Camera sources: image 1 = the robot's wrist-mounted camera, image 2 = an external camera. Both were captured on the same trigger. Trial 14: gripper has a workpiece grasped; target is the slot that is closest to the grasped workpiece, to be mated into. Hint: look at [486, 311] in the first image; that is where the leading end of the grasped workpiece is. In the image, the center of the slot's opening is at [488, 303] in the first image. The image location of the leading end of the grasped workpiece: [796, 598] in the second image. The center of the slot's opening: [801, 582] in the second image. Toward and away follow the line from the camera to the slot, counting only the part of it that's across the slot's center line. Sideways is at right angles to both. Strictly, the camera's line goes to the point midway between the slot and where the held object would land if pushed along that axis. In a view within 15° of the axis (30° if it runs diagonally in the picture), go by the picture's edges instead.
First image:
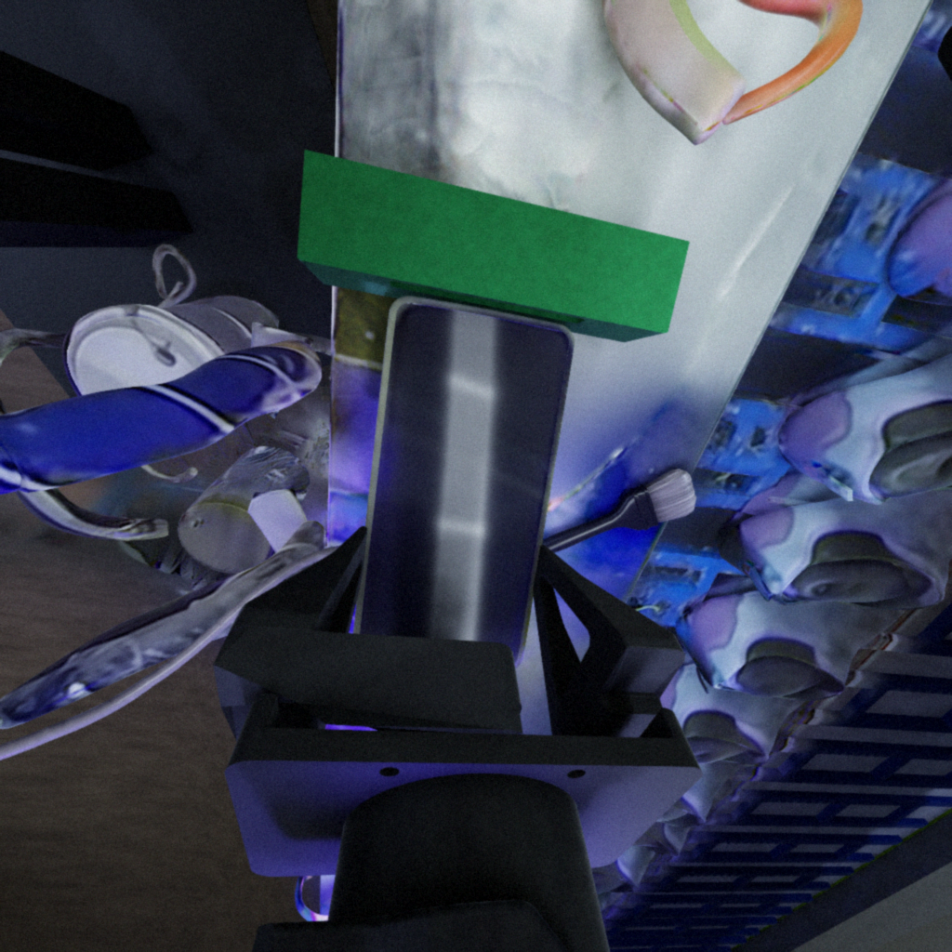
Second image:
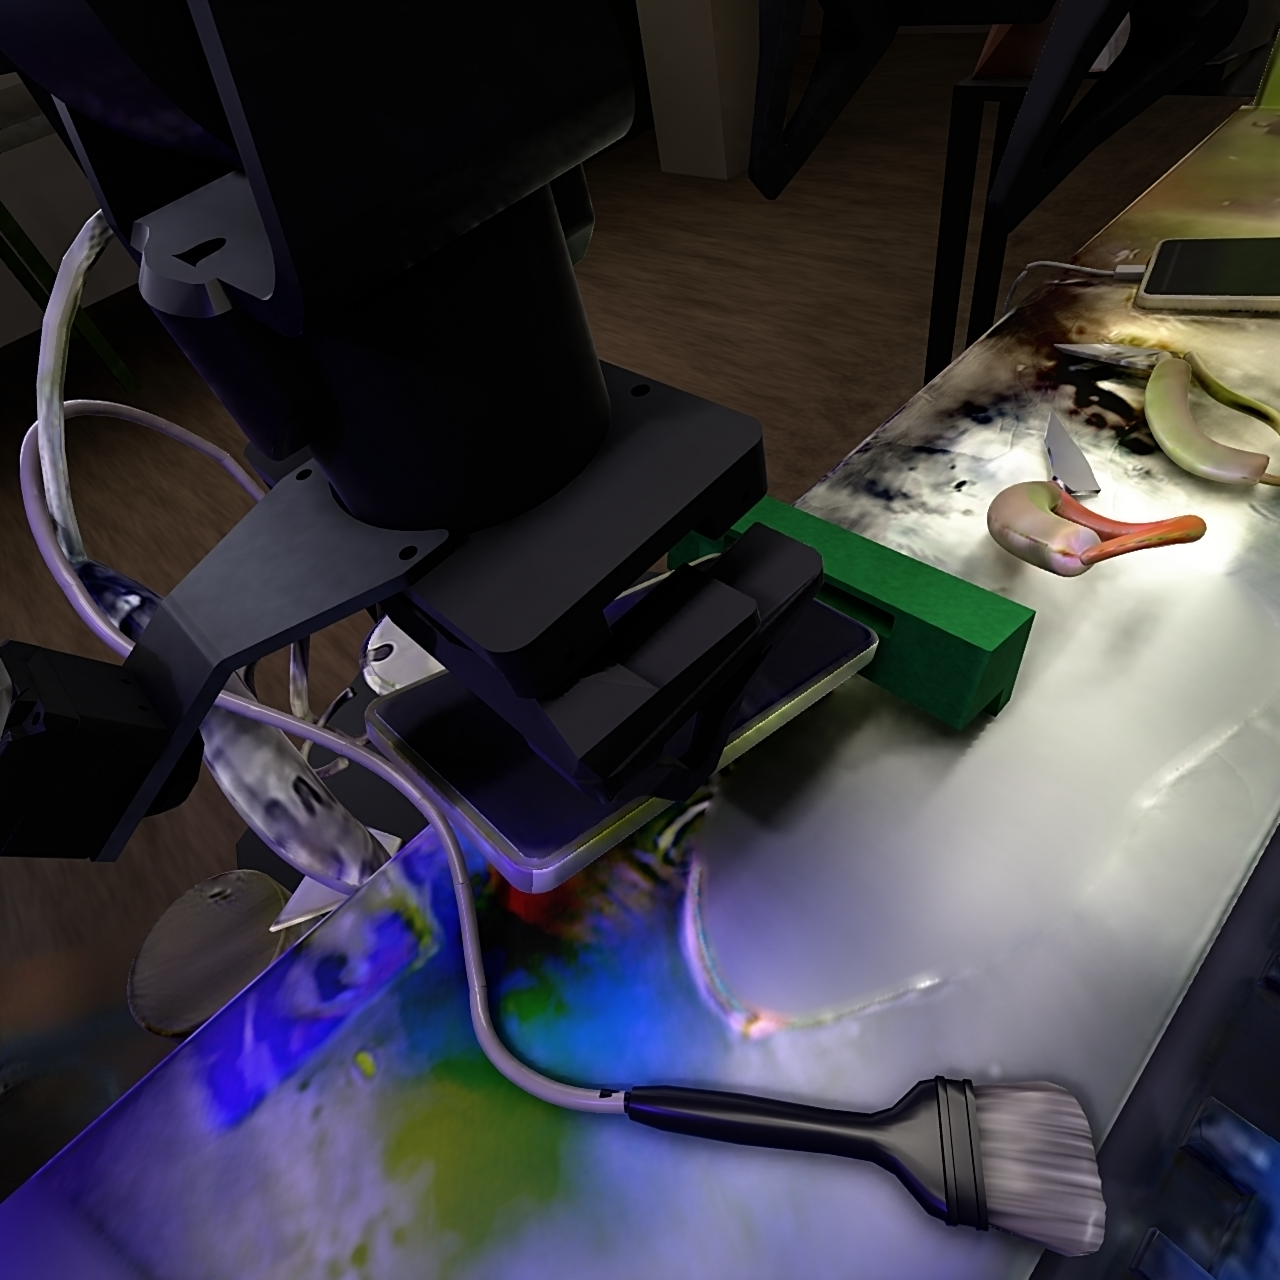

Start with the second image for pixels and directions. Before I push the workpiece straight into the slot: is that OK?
Not yet. Tilt the workpiece's back end 3 deg to the far side, pivoting on its leading end. Shift the workpiece 4.3 mm toward the top of the picture and 4.6 mm to the near side. Then slide it straight in.
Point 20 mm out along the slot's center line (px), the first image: [480, 354]
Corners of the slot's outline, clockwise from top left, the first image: [388, 280], [586, 319], [577, 323], [390, 286]
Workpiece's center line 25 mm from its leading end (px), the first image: [478, 371]
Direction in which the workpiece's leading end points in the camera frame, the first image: [0.14, -0.98, -0.13]
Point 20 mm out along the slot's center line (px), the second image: [769, 601]
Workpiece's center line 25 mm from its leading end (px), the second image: [757, 619]
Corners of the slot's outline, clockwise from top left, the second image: [724, 533], [895, 616], [889, 639], [722, 554]
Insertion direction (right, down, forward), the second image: [0.72, -0.40, 0.57]
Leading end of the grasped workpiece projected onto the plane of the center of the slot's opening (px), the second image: [799, 596]
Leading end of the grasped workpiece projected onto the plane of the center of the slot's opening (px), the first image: [487, 306]
